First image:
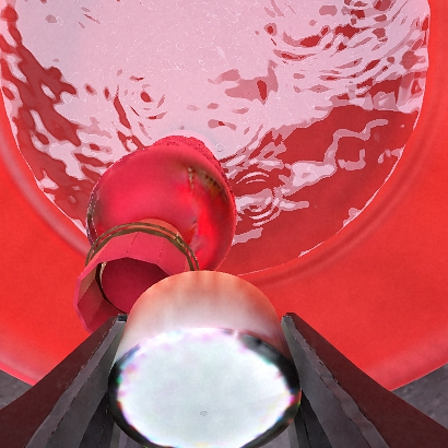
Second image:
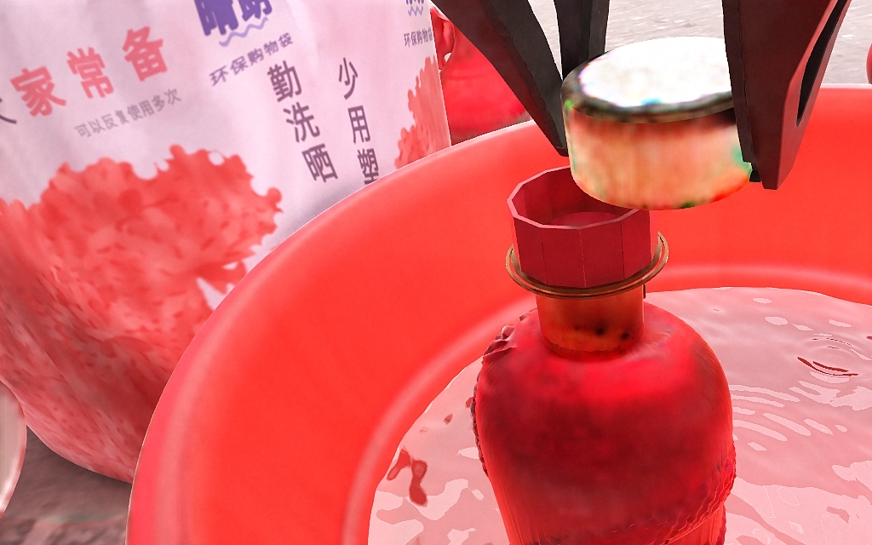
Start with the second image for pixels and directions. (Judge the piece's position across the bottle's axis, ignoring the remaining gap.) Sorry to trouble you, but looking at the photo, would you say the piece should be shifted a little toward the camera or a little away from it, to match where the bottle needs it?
away
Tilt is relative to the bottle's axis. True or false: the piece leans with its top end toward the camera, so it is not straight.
True
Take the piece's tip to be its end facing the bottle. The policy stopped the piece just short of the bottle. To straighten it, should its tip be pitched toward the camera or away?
Its tip should be pitched toward the camera.
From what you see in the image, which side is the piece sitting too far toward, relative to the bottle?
The right
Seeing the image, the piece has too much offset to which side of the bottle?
The right
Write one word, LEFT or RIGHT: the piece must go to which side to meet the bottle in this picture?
LEFT
